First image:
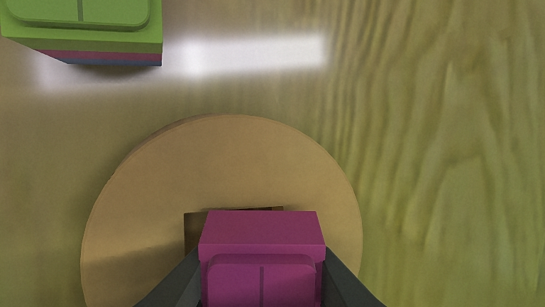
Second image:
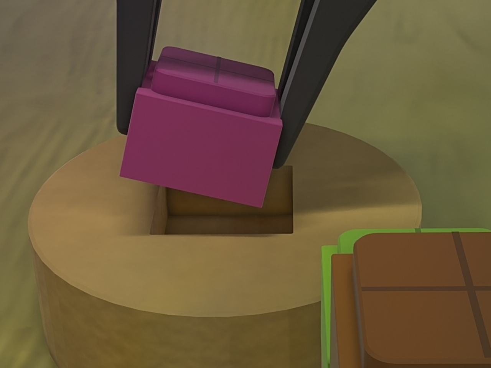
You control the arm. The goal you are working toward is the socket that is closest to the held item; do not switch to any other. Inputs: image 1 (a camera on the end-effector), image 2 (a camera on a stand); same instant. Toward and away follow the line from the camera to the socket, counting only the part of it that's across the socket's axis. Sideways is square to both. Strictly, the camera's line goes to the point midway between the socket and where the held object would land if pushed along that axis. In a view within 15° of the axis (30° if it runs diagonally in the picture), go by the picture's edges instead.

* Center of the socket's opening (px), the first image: [235, 257]
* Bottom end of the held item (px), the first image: [262, 257]
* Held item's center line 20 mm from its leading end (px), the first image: [261, 300]
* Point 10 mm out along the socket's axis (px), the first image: [241, 270]
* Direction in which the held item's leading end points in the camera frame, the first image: [-0.02, -0.30, 0.95]
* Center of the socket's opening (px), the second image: [224, 198]
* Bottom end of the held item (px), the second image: [194, 169]
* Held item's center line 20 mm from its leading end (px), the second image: [213, 87]
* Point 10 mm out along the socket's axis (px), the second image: [223, 161]
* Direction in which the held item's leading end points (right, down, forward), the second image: [-0.23, 0.92, 0.32]
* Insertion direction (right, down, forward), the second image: [0.03, 0.87, 0.49]
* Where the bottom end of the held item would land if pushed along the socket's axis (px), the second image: [196, 204]
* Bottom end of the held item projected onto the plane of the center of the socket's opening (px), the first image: [255, 246]
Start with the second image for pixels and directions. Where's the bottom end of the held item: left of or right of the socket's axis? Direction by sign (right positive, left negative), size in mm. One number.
-6.7
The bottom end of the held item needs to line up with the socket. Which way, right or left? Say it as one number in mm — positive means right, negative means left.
6.7
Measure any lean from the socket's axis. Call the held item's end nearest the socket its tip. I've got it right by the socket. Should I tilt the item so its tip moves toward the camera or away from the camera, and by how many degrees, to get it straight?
Tip away from the camera, 9°
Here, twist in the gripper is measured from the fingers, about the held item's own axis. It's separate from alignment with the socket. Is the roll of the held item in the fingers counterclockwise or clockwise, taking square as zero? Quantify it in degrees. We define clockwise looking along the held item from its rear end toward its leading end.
0°
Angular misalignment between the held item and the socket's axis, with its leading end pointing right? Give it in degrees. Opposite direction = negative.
-15
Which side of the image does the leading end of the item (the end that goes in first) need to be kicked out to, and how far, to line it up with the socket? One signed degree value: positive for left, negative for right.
-15°
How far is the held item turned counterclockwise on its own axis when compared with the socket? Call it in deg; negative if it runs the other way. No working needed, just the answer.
1
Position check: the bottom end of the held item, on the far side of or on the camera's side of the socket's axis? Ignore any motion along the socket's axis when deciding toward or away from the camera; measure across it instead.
Camera's side
